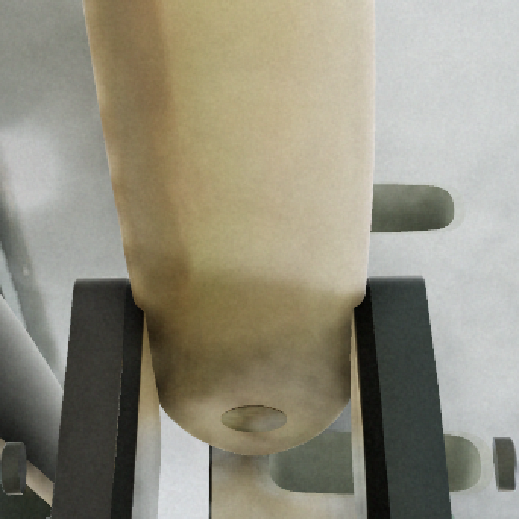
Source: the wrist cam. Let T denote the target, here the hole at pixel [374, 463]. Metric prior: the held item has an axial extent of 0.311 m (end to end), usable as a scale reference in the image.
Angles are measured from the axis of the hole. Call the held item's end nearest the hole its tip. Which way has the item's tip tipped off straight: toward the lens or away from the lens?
Away from the lens, by 9°.
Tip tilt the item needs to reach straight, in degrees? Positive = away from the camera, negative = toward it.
-9°
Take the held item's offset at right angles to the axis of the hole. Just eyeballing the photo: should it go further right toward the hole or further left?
It should go further right.
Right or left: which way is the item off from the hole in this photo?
It's off to the left.
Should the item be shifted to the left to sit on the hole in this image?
No
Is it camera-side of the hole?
No.
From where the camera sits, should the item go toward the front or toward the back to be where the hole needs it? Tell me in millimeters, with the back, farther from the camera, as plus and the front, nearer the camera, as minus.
-1.5 mm
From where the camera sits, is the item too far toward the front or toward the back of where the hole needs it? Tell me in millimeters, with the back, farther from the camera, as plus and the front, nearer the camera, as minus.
+1.5 mm
